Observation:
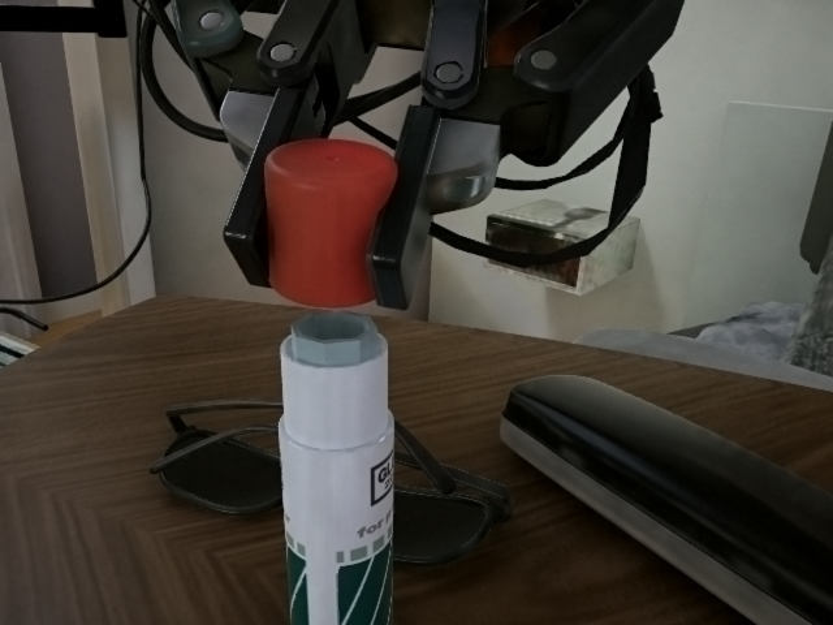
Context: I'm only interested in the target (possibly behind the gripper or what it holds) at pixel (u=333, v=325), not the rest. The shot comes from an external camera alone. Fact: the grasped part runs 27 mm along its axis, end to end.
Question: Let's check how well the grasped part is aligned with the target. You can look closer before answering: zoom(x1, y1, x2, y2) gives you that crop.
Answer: zoom(160, 110, 430, 380)
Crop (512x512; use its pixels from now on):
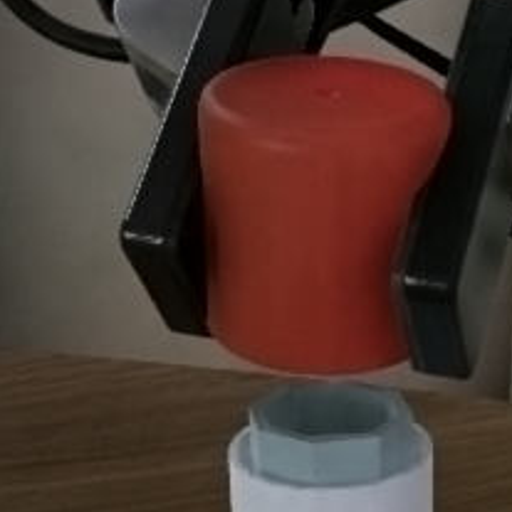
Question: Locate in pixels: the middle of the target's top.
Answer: (330, 409)
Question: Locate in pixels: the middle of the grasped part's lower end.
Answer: (325, 316)
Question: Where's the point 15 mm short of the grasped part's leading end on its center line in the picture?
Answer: (326, 194)
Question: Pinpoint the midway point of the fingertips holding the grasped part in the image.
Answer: (300, 315)
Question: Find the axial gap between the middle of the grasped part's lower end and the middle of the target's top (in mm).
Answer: 10
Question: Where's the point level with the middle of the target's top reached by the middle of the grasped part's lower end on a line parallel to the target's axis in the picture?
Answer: (327, 401)
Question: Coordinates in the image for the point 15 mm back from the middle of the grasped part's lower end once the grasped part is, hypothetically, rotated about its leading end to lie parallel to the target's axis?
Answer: (321, 186)
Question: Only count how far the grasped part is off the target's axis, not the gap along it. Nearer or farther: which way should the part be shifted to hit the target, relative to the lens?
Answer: Nearer
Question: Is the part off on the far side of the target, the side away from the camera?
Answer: Yes
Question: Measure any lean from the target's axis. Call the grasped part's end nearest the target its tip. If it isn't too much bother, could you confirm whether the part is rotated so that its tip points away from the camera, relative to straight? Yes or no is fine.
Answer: Yes
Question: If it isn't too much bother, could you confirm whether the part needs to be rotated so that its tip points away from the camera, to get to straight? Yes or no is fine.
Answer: No
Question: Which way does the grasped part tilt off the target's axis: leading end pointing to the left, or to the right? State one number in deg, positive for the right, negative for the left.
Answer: -2
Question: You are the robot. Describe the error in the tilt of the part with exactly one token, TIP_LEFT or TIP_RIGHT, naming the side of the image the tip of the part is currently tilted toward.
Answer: TIP_LEFT
